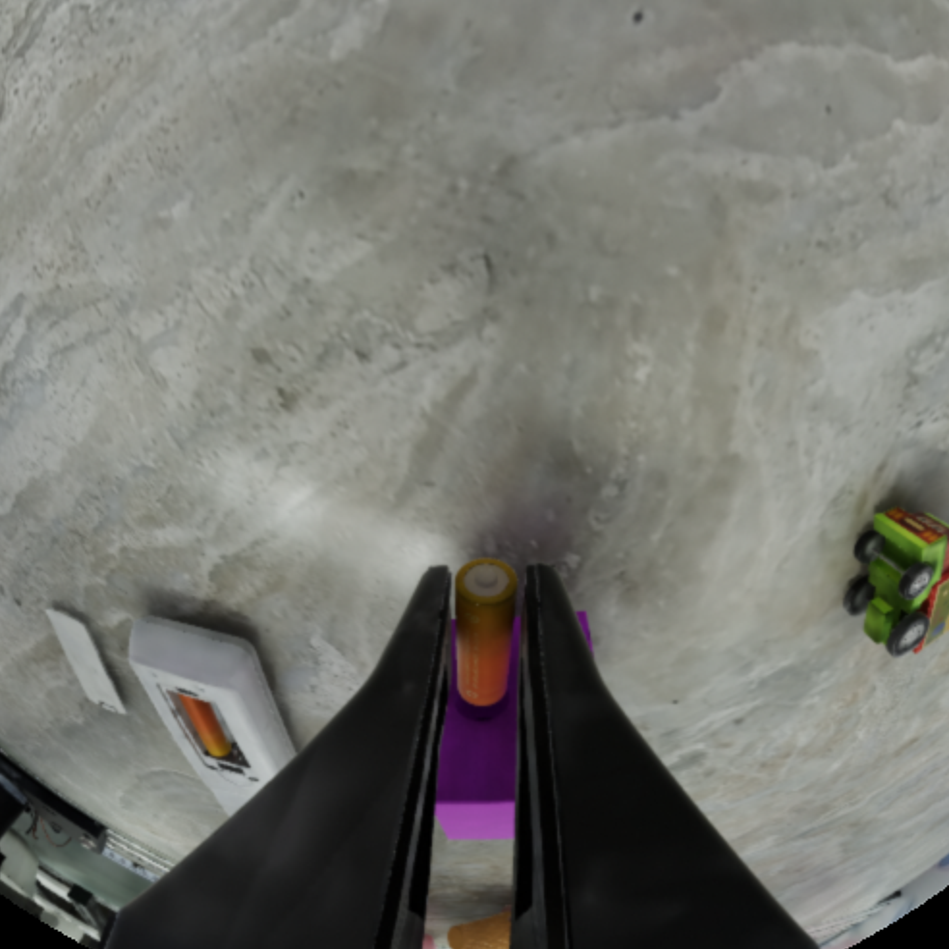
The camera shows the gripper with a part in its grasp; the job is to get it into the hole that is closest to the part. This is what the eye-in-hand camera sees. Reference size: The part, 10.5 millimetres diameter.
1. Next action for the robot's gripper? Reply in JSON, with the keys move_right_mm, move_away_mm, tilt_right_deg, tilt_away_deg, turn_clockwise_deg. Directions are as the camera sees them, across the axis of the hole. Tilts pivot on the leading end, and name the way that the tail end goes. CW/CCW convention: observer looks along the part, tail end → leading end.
{"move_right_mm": -0.5, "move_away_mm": 2.1, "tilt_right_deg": -4, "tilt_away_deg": 1, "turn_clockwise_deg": 0}
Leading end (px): [482, 687]
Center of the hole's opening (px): [481, 698]
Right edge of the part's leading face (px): [506, 685]
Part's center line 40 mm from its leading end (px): [486, 589]
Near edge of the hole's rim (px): [484, 721]
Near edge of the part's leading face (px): [484, 707]
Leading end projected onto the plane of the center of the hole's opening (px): [484, 705]
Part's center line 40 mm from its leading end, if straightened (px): [470, 586]
